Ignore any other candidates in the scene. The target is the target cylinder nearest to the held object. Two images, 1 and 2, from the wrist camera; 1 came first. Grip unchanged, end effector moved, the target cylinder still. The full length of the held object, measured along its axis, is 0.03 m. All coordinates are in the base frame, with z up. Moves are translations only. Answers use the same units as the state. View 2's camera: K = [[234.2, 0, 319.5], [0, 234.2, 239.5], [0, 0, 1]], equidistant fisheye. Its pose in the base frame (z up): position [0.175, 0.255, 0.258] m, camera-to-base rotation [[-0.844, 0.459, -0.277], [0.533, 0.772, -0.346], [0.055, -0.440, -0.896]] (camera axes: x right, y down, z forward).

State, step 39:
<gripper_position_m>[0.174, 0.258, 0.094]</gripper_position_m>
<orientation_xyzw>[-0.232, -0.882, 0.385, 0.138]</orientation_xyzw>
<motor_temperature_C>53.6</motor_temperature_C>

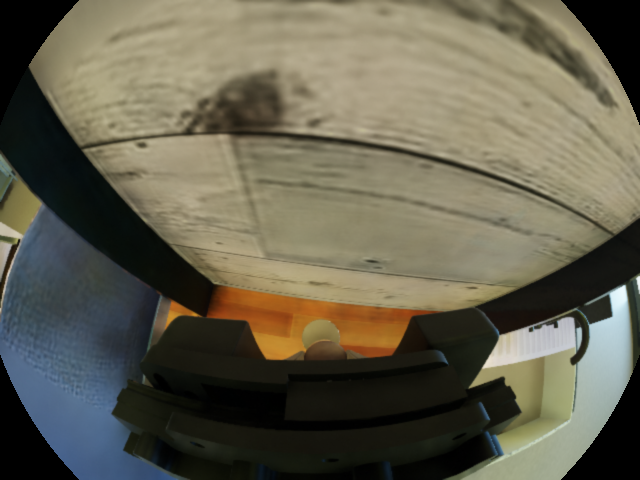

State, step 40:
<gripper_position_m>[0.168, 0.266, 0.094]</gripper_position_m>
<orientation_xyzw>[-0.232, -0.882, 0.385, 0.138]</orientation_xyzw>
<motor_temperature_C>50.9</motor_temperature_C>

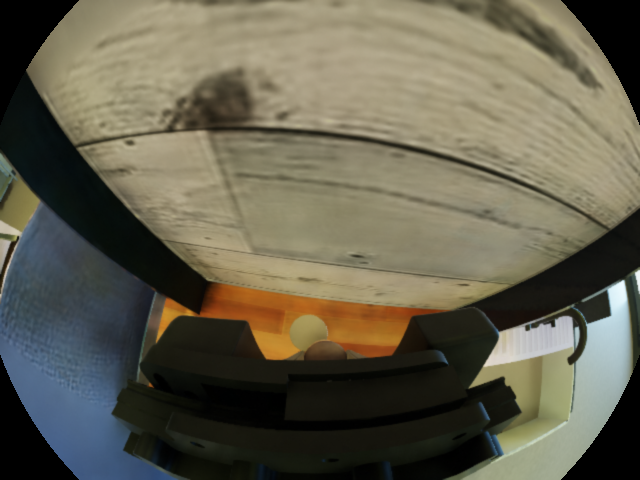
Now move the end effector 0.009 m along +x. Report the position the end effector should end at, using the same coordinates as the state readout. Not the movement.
[0.177, 0.266, 0.094]
